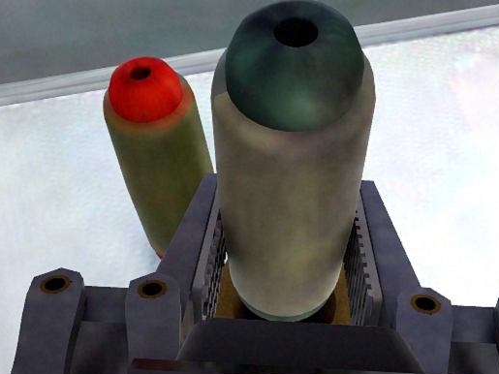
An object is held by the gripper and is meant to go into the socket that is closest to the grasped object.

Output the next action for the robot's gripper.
Tilt the object's back end 4.9° away from the camera, pivoting on its bottom. Shift the object 4.2 mm towards the camera. Then push it straight in.
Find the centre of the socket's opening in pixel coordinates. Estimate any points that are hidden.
(283, 301)
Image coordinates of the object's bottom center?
(283, 273)
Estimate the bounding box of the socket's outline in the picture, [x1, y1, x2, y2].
[231, 255, 335, 351]
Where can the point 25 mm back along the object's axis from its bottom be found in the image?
(285, 244)
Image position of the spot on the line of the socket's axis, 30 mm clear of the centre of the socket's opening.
(284, 265)
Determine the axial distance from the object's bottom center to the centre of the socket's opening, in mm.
15.9
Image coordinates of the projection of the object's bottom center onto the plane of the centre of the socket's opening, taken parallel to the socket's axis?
(283, 291)
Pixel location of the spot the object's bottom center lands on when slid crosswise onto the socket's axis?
(284, 283)
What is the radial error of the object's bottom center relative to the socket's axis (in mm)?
4.2
